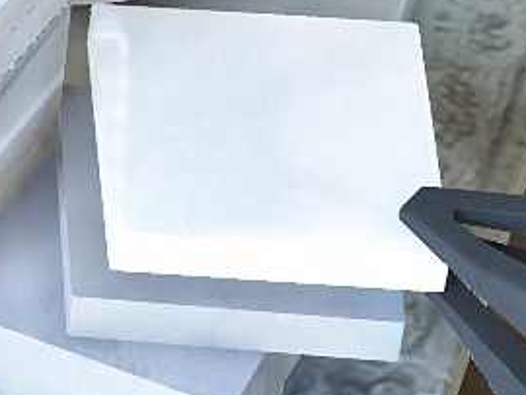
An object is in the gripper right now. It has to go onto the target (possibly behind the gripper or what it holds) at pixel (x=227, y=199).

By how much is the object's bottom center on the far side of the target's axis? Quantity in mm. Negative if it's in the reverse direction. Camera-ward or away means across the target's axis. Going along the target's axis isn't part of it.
2.1
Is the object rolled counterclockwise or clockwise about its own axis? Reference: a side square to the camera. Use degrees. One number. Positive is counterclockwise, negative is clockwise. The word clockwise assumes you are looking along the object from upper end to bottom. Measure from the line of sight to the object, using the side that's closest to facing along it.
10
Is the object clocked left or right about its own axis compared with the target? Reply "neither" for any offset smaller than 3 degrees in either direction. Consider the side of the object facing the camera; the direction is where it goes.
neither
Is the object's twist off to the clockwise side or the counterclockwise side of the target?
counterclockwise
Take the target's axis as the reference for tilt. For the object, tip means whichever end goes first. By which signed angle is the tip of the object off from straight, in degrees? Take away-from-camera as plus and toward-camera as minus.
+4°
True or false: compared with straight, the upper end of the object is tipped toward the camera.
True
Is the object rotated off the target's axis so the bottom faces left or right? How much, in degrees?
1 degree left
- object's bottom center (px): (261, 163)
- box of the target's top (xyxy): [57, 84, 407, 321]
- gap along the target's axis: 13.5 mm
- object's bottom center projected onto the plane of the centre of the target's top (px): (256, 198)
